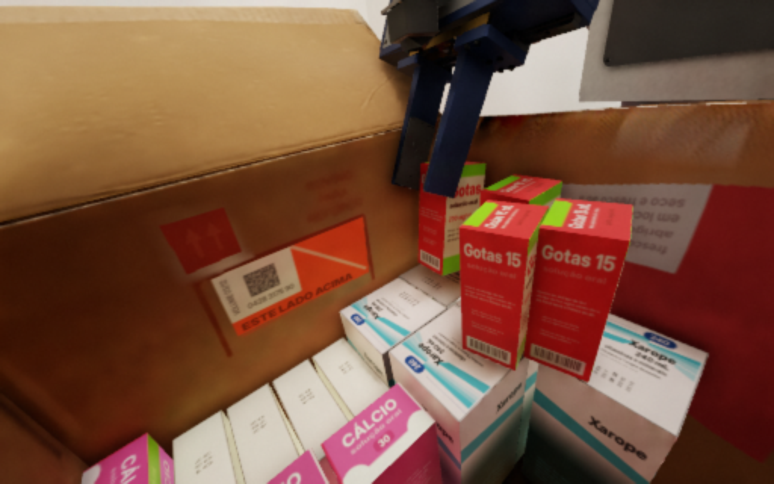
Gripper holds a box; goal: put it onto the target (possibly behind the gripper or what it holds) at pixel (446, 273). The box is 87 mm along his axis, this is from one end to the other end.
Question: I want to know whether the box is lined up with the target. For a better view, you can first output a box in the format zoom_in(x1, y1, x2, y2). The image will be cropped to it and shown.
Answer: zoom_in(340, 150, 540, 350)
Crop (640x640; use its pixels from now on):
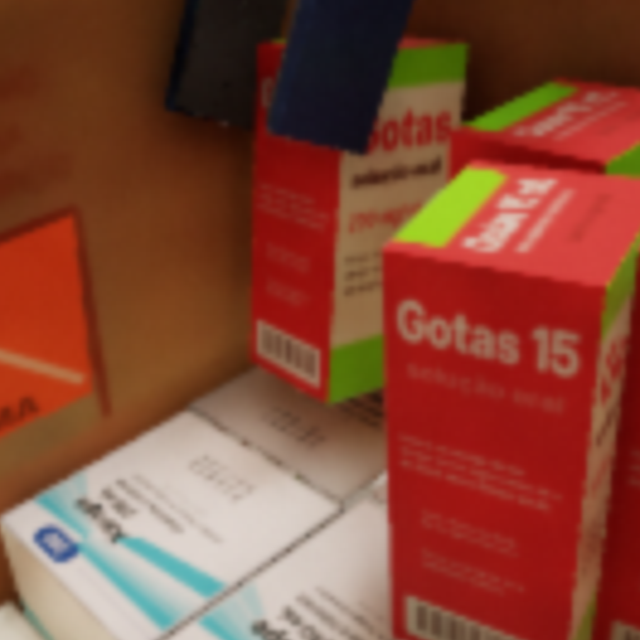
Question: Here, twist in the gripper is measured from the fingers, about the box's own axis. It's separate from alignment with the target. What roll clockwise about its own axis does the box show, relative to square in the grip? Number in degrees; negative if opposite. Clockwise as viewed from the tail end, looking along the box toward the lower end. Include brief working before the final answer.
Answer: Across its lower end, its midline runs from (285, 382) to (391, 350)
Square in the fingers, that would run from (285, 381) to (392, 350)
So it's rolled about 1° counterclockwise
So: -1
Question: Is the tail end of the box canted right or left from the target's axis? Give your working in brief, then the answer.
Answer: Lower end at (340, 365)
50 mm back along its center line: (351, 191)
If it were straight, that would be at (332, 201)
The difference has a component of 20.6 px right
At about 3.97 px/mm, that's 20.6 / 3.97 = 5.2 mm
Its tail end leans asin(5.2 / 50) = 6° that way, so its lower end points left
So: Right
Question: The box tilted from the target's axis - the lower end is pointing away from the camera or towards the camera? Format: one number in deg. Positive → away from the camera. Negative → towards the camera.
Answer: -9
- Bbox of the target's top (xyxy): [185, 317, 503, 504]
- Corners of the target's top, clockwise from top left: (185, 405), (338, 317), (503, 389), (341, 504)
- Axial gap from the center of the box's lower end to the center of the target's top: 11.9 mm
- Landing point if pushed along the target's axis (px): (342, 400)
